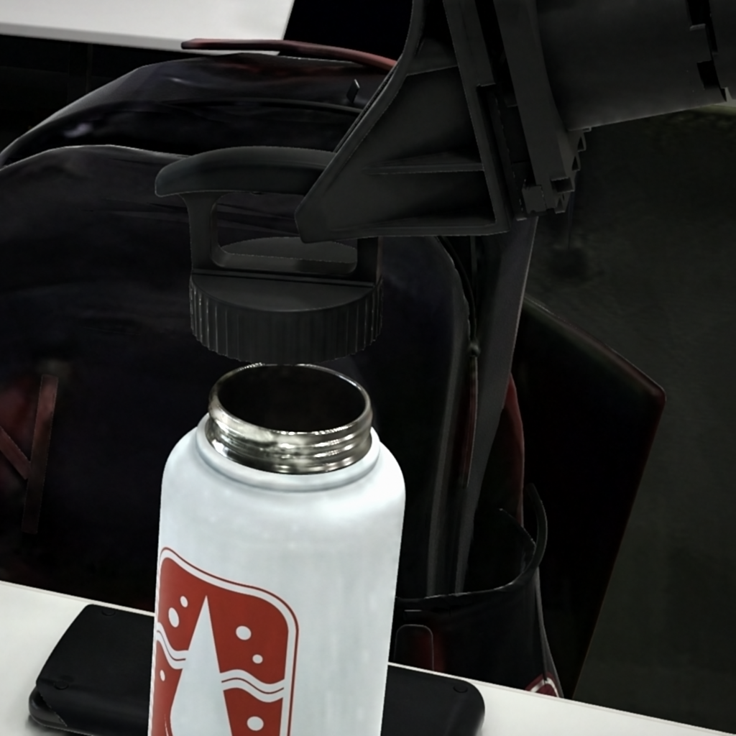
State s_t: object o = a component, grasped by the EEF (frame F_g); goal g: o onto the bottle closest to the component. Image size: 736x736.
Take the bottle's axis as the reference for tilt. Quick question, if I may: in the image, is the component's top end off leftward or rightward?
It is off 4° leftward.
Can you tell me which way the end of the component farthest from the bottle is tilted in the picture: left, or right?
Left
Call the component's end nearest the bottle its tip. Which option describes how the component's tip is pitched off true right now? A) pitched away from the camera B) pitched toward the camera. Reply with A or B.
B
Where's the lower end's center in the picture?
(286, 326)
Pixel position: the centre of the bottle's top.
(291, 396)
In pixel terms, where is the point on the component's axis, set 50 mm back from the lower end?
(286, 196)
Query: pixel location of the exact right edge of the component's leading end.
(381, 327)
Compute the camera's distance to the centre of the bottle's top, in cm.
97.8 cm
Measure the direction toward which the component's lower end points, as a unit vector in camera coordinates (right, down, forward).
[-0.01, 0.91, 0.42]
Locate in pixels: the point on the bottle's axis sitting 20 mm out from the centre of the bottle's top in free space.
(295, 347)
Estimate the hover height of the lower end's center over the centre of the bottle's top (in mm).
28.6 mm
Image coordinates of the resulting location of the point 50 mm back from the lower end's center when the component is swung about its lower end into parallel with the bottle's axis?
(296, 199)
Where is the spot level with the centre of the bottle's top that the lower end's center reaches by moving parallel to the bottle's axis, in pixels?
(280, 396)
